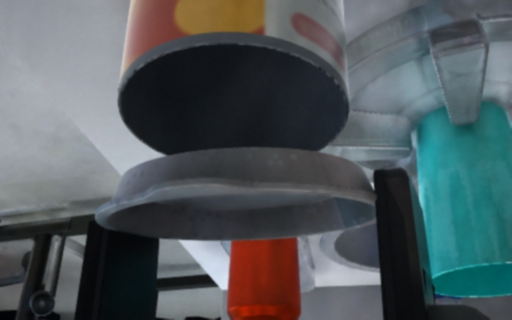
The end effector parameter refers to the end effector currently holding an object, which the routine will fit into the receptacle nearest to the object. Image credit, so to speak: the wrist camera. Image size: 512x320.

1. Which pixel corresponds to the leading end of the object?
[243, 182]
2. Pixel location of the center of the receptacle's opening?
[234, 117]
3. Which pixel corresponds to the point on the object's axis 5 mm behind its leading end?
[244, 203]
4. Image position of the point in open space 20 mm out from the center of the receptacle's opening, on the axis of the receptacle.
[231, 183]
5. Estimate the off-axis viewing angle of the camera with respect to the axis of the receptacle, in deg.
57.3°
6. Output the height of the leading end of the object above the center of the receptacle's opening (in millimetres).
24.5 mm
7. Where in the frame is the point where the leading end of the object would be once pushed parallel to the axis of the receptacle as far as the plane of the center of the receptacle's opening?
[245, 96]
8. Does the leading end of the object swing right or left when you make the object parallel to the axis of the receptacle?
right
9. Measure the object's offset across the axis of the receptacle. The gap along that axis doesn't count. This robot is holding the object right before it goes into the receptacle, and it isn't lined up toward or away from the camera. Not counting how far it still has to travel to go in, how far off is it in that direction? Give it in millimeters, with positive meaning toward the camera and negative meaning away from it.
+10.2 mm
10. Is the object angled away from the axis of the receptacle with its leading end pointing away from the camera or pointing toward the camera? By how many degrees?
toward, 12.0°
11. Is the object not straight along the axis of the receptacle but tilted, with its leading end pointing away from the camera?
no
